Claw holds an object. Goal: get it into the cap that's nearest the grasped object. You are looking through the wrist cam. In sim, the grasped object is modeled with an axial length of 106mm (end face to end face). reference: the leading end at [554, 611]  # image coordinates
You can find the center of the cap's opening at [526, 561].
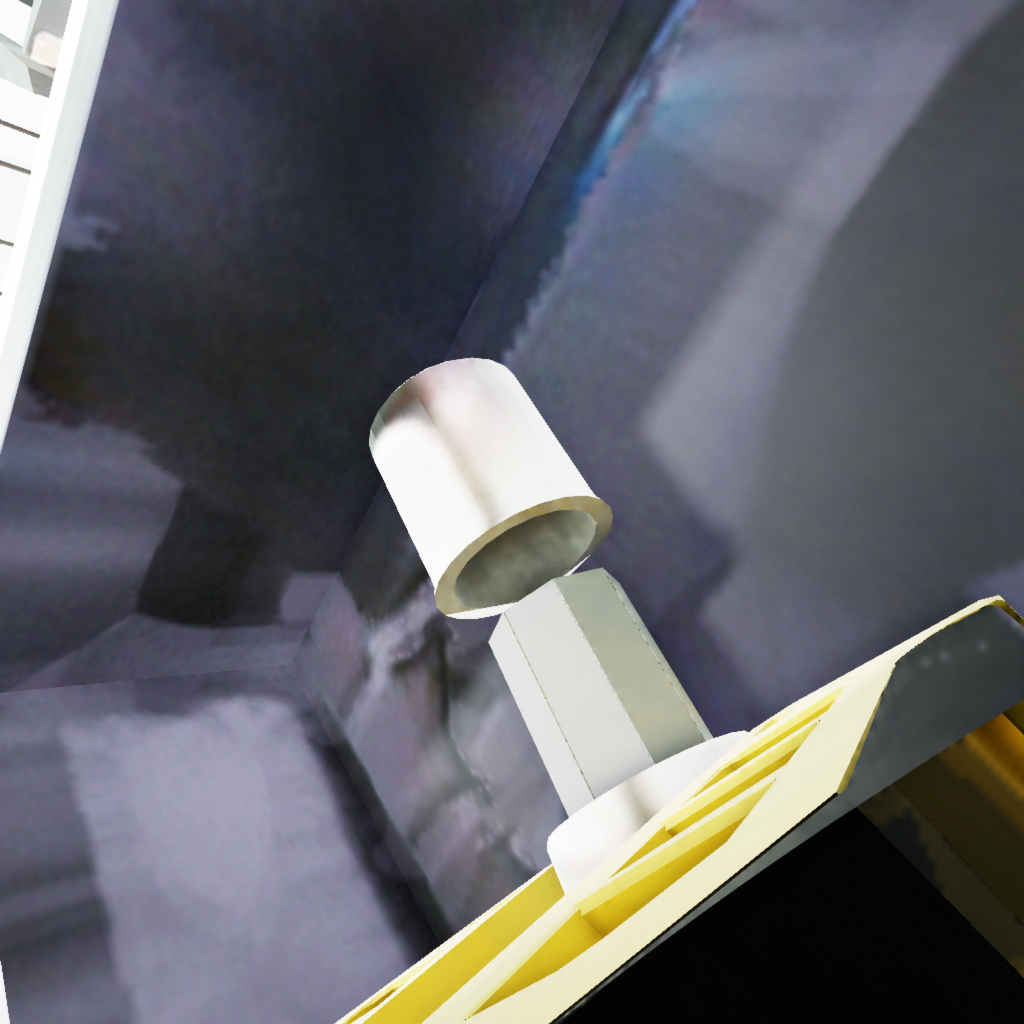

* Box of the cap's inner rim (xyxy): [454, 509, 595, 607]
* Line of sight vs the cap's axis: 65°
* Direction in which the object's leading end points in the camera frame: [-0.41, -0.74, 0.53]
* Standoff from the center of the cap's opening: 5.5 mm
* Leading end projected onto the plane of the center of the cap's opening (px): [533, 574]
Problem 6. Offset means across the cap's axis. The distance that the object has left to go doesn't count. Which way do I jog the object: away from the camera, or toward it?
toward
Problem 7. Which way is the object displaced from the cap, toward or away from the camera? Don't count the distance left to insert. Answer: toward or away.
away
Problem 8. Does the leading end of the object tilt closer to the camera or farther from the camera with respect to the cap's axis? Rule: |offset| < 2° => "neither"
Farther
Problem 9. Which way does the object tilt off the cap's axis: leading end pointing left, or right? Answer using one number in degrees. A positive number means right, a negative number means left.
1
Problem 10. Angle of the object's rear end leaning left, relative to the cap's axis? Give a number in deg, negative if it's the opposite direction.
1
